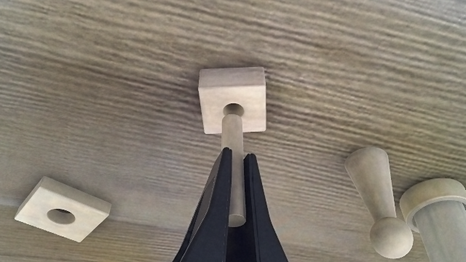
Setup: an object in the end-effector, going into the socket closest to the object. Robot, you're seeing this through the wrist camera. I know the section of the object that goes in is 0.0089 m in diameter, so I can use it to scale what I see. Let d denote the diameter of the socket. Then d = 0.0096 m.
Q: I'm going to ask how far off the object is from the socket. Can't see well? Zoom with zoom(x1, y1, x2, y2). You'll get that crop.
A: zoom(170, 50, 320, 200)
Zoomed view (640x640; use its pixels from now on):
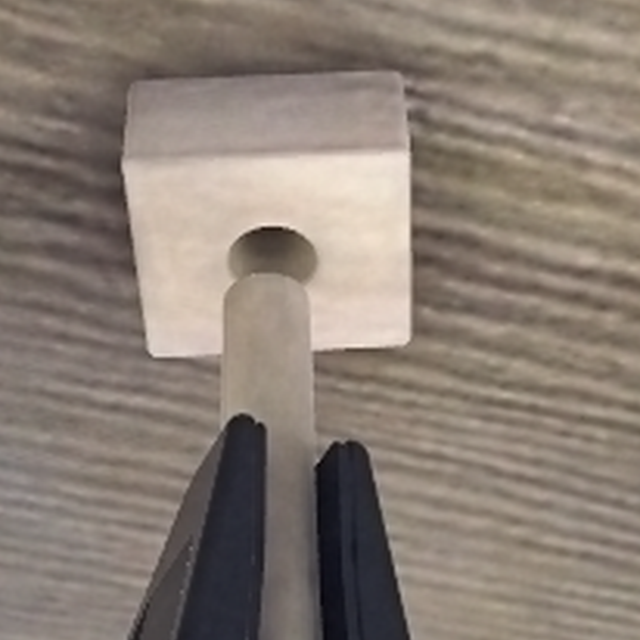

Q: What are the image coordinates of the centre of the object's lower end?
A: [266, 299]

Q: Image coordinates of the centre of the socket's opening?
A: [272, 263]

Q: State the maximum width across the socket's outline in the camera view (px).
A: 89 px

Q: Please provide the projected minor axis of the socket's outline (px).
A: 67 px

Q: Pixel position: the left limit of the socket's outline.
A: [227, 264]

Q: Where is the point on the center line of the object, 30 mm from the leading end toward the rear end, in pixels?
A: [271, 544]

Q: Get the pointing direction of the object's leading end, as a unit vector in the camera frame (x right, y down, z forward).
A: [-0.02, -0.75, 0.66]

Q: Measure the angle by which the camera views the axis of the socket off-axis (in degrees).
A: 41°

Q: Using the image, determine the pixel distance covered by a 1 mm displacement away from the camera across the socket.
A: 6.9

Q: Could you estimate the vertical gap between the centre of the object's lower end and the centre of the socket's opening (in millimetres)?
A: 13.5 mm

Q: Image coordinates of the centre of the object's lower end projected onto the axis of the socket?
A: [272, 348]

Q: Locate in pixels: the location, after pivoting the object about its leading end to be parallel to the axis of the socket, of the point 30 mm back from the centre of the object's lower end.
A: [267, 526]

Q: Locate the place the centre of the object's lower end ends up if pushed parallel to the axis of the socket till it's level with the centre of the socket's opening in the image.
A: [265, 214]

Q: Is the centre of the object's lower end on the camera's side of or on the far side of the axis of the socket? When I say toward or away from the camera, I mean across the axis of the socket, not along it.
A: Camera's side

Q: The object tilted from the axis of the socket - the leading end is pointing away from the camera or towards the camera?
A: Towards

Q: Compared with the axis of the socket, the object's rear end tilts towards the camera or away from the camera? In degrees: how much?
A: Away, 5°

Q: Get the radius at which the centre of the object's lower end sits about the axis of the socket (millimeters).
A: 6.9 mm

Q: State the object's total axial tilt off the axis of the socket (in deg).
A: 5°
